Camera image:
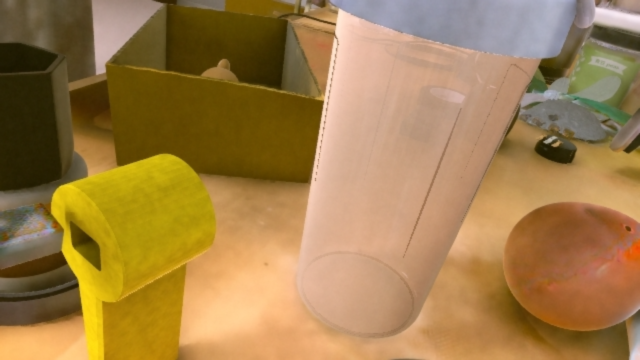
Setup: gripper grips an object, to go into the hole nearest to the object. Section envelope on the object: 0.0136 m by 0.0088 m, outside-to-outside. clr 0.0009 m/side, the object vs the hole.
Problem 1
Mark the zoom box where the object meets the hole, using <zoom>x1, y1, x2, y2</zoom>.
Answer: <zoom>20, 140, 170, 290</zoom>
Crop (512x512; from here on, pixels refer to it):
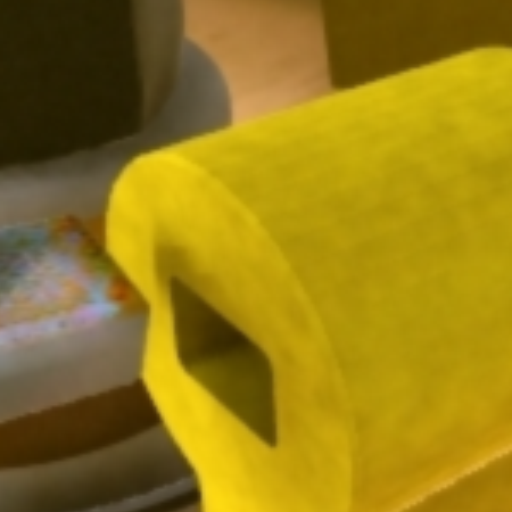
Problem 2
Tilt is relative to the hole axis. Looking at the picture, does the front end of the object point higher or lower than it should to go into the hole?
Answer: lower
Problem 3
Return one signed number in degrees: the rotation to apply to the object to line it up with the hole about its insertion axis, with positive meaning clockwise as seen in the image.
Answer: -8
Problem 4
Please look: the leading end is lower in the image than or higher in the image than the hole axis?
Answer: Higher
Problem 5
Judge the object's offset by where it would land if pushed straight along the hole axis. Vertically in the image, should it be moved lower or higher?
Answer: Lower
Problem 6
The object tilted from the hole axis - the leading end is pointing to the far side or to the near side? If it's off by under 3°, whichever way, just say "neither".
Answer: neither
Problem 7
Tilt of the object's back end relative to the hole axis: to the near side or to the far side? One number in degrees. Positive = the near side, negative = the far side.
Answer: +2
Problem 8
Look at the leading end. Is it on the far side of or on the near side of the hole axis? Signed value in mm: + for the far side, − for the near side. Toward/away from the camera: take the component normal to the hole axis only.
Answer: +0.4
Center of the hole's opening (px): (222, 361)
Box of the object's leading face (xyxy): [71, 205, 158, 384]
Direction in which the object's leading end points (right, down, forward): [0.60, -0.19, 0.78]
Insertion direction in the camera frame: [0.58, -0.31, 0.75]
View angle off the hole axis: 69°
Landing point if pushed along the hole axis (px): (178, 270)
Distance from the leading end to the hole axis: 8.6 mm
